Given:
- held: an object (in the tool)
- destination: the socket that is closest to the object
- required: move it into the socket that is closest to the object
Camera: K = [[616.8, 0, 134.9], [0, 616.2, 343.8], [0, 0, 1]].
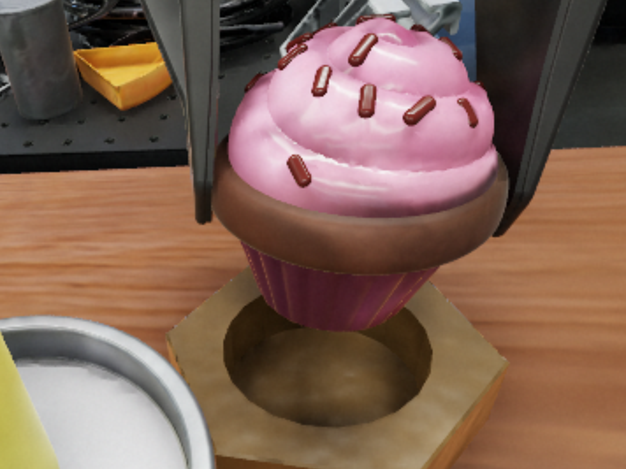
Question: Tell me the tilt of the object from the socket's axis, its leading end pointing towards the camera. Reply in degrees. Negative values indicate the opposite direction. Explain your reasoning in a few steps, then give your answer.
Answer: If it were straight, the object would be seen about 49° from end-on
It's seen about 54° from end-on
Its top leans 54 - 49 = 5° further from the camera, so its leading end points nearer to the camera
Answer: +5
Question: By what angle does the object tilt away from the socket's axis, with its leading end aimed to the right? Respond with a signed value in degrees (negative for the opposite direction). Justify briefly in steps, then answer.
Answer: Leading end at (329, 288)
50 mm back along its center line: (377, 28)
If it were straight, that would be at (347, 40)
The difference has a component of 30.3 px to the right
At about 6.97 px/mm, that's 30.3 / 6.97 = 4.3 mm
Its top leans asin(4.3 / 50) = 5° that way, so its leading end points to the left
Answer: -5
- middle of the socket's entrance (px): (323, 345)
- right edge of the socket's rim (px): (433, 353)
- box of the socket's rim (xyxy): [223, 280, 432, 426]
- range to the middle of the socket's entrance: 14.8 cm
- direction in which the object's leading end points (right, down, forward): [0.06, 0.75, 0.66]
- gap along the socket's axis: 17.6 mm
